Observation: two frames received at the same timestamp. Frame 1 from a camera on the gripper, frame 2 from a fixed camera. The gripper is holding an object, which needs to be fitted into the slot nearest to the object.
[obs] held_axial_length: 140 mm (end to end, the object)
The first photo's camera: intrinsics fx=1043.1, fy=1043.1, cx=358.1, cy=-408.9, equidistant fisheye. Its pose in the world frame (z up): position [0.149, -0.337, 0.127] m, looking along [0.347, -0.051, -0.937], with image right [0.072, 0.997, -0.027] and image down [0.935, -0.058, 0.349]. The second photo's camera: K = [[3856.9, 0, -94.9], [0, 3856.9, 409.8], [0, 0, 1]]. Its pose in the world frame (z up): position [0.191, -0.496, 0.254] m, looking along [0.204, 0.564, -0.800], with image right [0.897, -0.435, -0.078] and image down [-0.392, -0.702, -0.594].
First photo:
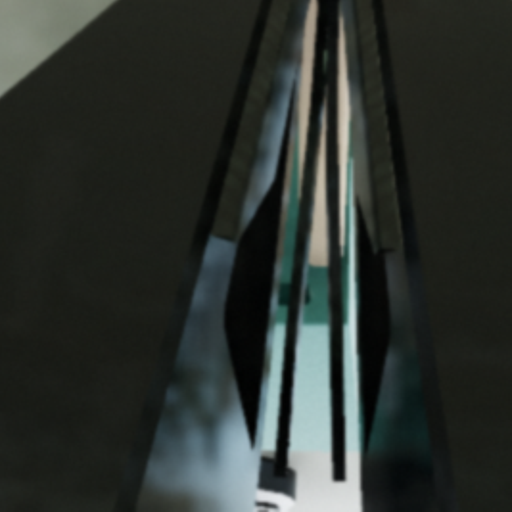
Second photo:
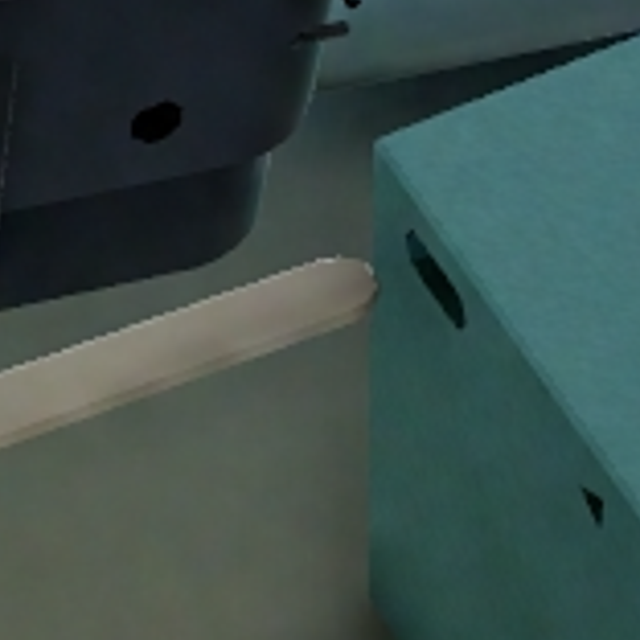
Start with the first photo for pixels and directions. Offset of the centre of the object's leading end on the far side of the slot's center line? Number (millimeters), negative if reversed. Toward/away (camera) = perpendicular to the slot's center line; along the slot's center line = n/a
3.4

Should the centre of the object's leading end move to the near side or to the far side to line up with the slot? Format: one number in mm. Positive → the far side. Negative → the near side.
-3.4

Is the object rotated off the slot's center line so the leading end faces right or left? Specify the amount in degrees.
4 deg left

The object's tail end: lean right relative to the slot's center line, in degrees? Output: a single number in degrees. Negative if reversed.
4

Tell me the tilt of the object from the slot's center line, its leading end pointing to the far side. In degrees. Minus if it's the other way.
-1

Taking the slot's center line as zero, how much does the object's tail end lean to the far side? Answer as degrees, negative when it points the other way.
1
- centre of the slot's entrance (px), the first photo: (282,294)
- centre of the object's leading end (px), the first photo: (320,264)
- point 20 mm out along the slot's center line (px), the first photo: (269,215)
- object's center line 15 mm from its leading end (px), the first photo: (322,202)
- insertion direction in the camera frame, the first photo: [0.04, 0.94, 0.35]
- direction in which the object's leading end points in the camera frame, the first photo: [-0.03, 0.95, 0.32]
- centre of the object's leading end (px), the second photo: (376,276)
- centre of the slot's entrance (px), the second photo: (435,280)
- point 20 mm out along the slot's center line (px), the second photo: (168,388)
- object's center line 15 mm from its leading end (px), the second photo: (174,349)
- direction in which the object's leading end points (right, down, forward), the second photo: [0.94, -0.33, 0.12]
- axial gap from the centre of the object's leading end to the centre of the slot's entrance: 1.7 mm
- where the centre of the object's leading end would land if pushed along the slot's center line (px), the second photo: (398,267)
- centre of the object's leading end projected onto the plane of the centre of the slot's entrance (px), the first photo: (321,270)

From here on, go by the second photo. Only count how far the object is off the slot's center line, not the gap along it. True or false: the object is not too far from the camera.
False

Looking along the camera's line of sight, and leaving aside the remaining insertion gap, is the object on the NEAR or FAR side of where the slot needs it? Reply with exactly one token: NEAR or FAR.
FAR

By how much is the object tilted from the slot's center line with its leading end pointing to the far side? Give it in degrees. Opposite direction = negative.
-4

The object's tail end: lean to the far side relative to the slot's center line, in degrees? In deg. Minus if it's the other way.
4

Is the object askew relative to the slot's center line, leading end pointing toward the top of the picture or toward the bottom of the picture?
down

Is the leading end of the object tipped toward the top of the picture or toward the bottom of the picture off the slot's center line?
down
